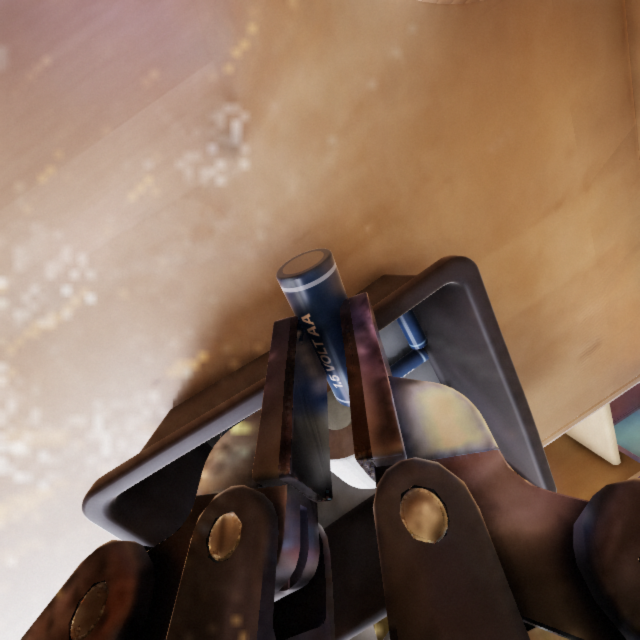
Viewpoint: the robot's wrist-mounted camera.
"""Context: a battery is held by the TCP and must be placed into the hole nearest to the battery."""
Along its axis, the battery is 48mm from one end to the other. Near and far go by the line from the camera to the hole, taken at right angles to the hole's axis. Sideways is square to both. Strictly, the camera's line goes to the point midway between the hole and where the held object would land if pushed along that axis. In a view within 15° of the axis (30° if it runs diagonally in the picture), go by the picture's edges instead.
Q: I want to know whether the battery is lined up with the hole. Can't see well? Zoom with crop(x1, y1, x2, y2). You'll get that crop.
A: crop(220, 250, 460, 490)
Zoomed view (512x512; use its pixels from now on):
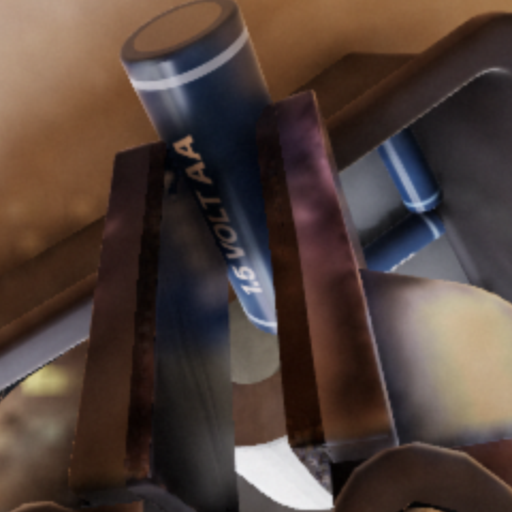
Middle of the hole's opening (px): (252, 334)
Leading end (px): (290, 299)
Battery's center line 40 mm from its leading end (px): (198, 85)
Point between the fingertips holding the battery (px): (236, 172)
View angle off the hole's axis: 38 deg
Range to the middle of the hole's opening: 9.5 cm
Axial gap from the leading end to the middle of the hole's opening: 0.0034 m
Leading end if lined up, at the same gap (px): (242, 324)
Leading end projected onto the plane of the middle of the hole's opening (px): (298, 311)
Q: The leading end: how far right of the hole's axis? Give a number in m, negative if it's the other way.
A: 0.0082
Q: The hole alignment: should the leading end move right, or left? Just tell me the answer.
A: Left
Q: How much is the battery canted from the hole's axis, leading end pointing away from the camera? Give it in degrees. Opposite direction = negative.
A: -2
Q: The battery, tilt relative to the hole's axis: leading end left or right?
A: Left
